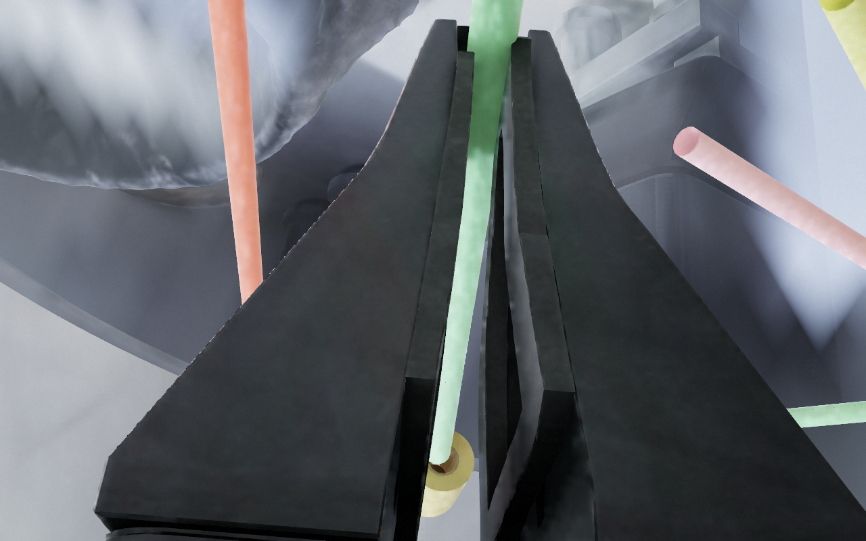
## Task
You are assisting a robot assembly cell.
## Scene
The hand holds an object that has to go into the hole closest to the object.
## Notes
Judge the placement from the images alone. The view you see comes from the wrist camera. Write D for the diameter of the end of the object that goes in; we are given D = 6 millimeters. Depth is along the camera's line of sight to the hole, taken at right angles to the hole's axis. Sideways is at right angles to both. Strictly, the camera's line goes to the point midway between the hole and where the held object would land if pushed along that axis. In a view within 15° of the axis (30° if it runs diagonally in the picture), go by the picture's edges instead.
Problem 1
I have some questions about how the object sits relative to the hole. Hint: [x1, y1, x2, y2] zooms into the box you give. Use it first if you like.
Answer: [380, 380, 490, 490]
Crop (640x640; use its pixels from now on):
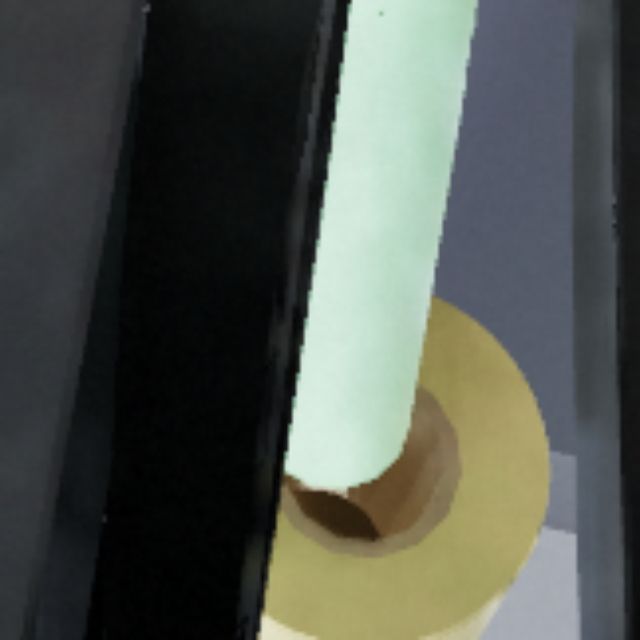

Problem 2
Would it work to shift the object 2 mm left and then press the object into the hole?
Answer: No. That move goes the wrong way. Swing the object's rear end 6.7 degrees right and 4.0 degrees to the near side, pivoting on its leading end. Shift the object 2 mm right. Then slide it straight in.

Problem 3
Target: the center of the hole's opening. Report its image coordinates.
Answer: (363, 460)

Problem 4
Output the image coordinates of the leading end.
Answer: (333, 417)

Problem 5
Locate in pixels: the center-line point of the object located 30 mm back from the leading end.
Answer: (376, 98)

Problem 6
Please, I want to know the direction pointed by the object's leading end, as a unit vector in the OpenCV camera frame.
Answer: [-0.05, 0.53, 0.85]

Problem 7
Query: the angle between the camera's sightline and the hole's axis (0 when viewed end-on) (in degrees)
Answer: 16.8 degrees

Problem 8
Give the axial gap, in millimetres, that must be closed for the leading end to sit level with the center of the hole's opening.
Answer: 5 mm

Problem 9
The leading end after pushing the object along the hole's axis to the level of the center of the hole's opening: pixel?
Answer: (318, 449)
